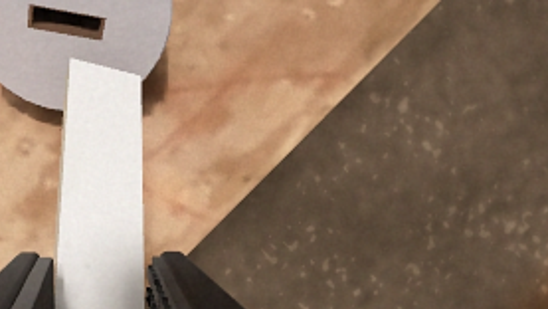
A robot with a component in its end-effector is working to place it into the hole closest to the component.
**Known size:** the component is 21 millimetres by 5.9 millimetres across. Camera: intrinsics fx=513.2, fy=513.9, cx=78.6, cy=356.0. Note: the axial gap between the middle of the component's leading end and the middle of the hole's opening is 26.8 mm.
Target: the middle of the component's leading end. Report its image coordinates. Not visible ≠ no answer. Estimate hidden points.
(103, 76)
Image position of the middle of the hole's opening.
(66, 22)
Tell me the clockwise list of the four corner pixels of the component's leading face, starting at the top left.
(70, 58), (140, 76), (133, 93), (65, 76)
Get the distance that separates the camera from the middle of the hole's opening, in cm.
19.4 cm
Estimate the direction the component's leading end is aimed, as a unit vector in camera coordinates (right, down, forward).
[0.04, -0.92, 0.40]
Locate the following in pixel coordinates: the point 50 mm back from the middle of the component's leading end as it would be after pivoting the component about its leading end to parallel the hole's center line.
(97, 212)
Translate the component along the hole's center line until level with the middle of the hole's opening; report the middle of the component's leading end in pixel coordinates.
(105, 17)
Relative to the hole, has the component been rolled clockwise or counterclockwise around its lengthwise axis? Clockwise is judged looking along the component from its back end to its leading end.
Clockwise
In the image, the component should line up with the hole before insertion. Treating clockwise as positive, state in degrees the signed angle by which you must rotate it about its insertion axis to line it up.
-5°
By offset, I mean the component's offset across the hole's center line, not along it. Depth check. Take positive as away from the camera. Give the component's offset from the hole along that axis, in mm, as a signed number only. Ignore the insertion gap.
-2.7
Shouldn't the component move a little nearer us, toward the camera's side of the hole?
No
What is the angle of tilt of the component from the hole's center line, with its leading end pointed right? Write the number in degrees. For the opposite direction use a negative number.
-1
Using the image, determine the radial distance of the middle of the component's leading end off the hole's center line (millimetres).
12.5 mm
